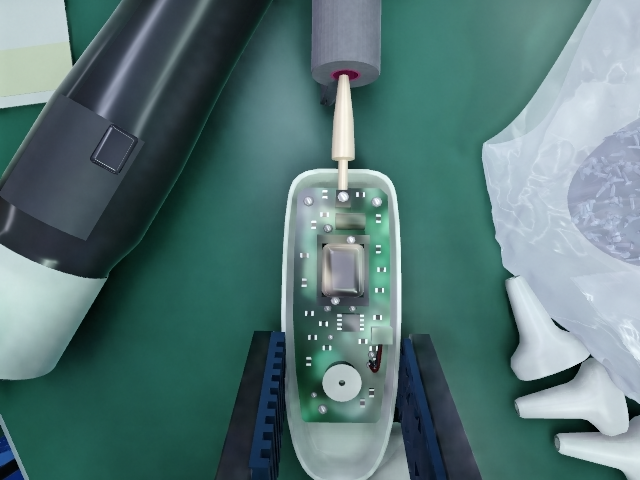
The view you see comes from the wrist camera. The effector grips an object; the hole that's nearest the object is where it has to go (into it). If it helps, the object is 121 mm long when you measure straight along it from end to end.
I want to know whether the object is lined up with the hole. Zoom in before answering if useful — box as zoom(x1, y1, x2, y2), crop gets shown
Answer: zoom(290, 30, 440, 180)
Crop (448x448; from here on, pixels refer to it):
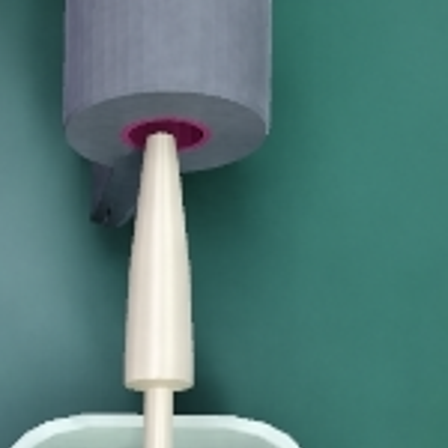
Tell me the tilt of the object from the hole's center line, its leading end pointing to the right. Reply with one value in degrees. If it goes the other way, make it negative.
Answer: 0
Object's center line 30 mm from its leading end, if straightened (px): [156, 441]
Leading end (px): [160, 138]
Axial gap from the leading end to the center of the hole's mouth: 1.3 mm
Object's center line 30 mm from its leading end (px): [158, 440]
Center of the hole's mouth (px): [165, 135]
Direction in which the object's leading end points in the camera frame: [0.01, -1.00, 0.02]
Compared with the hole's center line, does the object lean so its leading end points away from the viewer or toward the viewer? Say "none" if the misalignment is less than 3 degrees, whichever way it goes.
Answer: none
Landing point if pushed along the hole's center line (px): [160, 126]
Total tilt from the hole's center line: 1 degree
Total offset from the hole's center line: 2.4 mm
